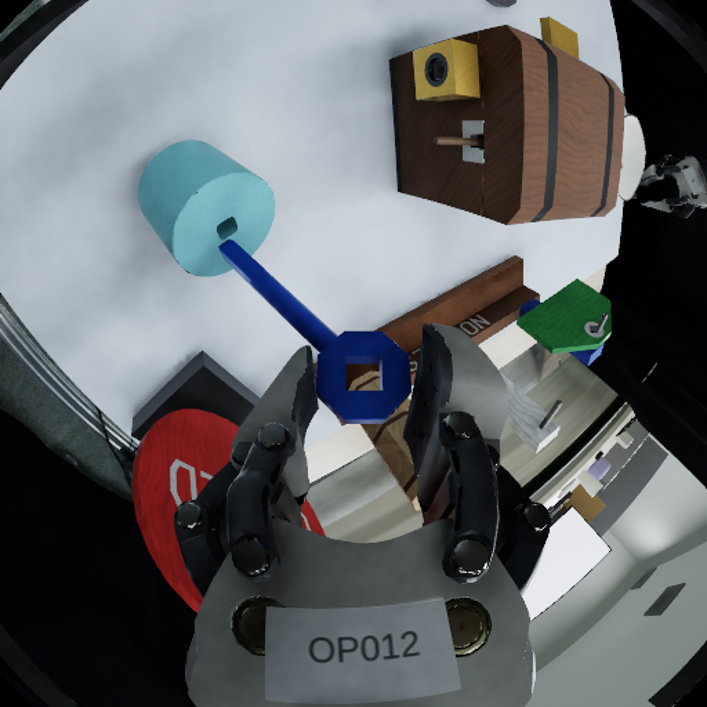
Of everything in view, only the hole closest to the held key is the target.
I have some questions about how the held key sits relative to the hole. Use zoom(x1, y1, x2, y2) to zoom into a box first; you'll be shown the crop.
zoom(140, 180, 280, 320)
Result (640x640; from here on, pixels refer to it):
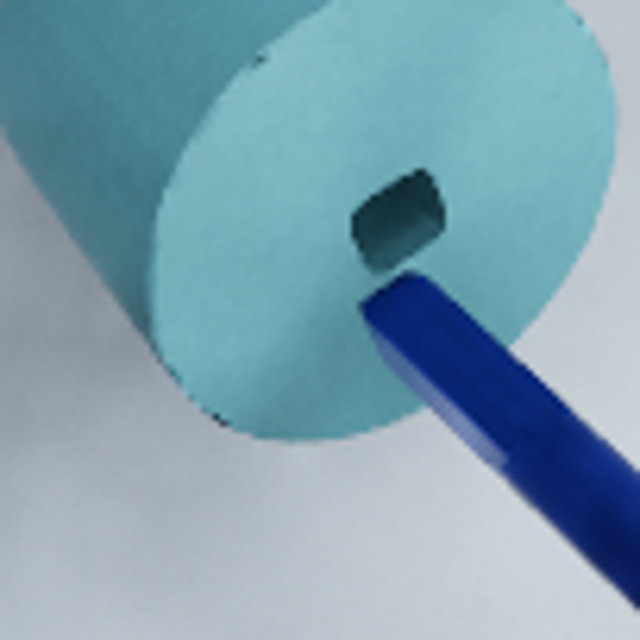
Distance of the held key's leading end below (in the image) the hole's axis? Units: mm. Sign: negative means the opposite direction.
7.1
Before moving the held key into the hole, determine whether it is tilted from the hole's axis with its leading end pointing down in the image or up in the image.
down
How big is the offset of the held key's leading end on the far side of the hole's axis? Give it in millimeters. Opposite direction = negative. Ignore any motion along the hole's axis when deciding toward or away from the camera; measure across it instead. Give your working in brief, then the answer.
Leading end at (388, 304), hole at (399, 222)
Gap along the axis ≈ 8.5 mm
Pushed straight in, it lands at (352, 266)
Its miss has a component of 2.4 px toward the camera
Scale that way ≈ 6.35 px/mm
Offset = 2.4 / 6.35 = 0.4 mm
So: -0.4
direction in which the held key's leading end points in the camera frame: [-0.71, -0.65, 0.26]
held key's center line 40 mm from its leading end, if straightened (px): (600, 523)
